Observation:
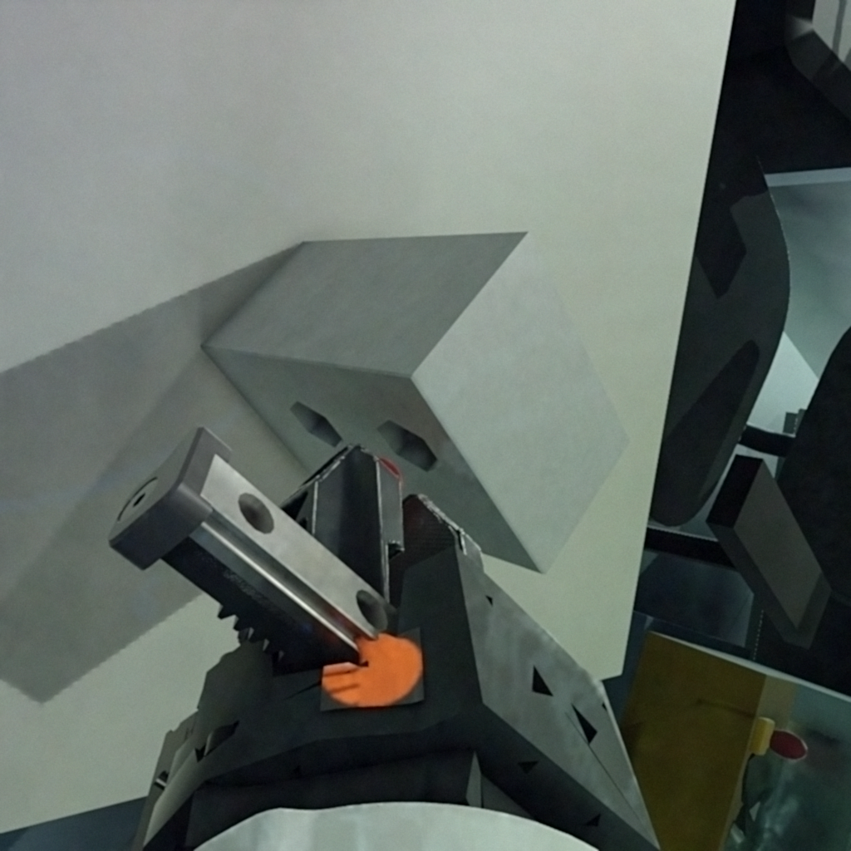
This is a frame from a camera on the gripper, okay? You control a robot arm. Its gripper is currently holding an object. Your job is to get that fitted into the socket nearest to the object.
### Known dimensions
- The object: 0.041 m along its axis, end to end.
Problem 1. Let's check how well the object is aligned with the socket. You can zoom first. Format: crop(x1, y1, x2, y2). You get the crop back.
crop(340, 380, 470, 510)
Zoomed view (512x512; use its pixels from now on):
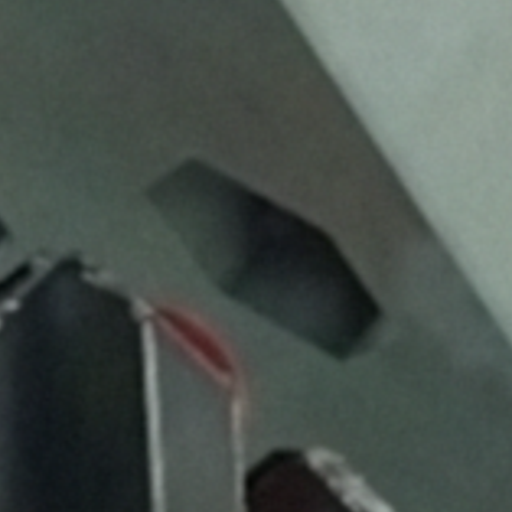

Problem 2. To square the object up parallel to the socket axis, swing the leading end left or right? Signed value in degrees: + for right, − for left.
-1

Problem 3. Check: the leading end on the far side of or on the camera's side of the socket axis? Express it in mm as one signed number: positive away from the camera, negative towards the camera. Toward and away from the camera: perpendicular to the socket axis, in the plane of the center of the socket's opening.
-4.0

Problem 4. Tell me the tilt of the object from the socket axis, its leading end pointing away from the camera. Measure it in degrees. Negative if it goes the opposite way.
-9

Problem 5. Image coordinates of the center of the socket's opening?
[269, 262]

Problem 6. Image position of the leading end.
[202, 327]

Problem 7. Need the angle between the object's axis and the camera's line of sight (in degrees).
79°

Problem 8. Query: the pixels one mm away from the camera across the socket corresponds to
5.9

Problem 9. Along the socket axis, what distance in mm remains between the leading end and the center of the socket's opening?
7.5 mm

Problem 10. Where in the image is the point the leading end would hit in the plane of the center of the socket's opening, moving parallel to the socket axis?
[274, 235]
